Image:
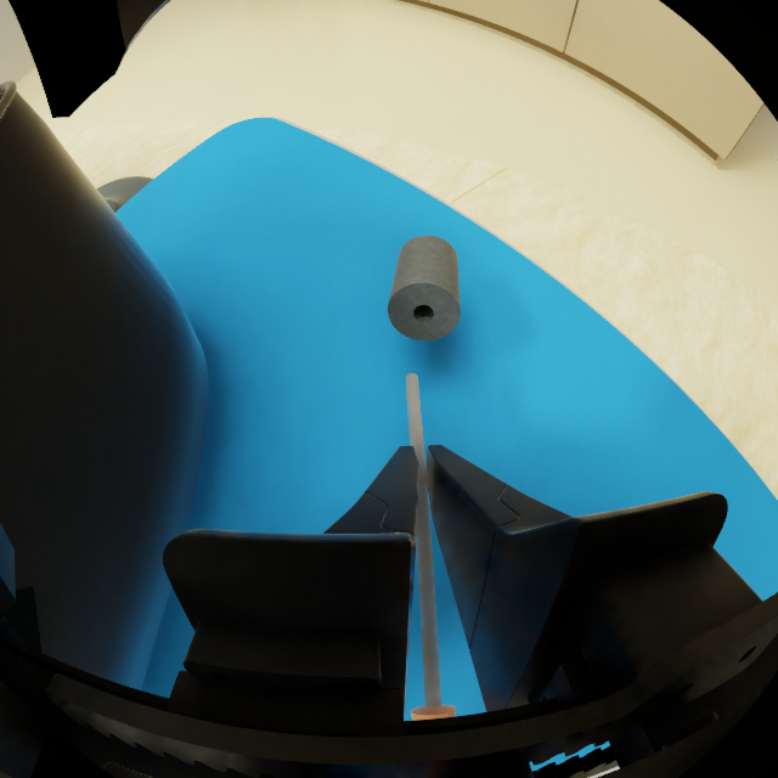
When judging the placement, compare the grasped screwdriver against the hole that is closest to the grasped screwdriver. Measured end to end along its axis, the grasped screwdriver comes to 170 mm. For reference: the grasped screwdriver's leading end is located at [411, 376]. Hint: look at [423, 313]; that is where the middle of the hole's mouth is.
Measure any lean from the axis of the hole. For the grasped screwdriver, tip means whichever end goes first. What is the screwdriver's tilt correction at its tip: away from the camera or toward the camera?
The tip needs 10° away from the camera.
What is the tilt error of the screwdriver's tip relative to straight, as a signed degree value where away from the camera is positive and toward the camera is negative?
-10°
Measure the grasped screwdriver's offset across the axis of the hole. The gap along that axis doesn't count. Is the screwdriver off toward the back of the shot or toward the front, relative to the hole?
Toward the back
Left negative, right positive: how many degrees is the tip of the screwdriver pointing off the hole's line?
-9°
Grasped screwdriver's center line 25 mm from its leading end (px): [416, 442]
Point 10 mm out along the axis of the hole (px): [422, 329]
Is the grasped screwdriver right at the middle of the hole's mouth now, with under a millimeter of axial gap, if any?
No
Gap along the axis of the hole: 25 mm
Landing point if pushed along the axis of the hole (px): [416, 330]
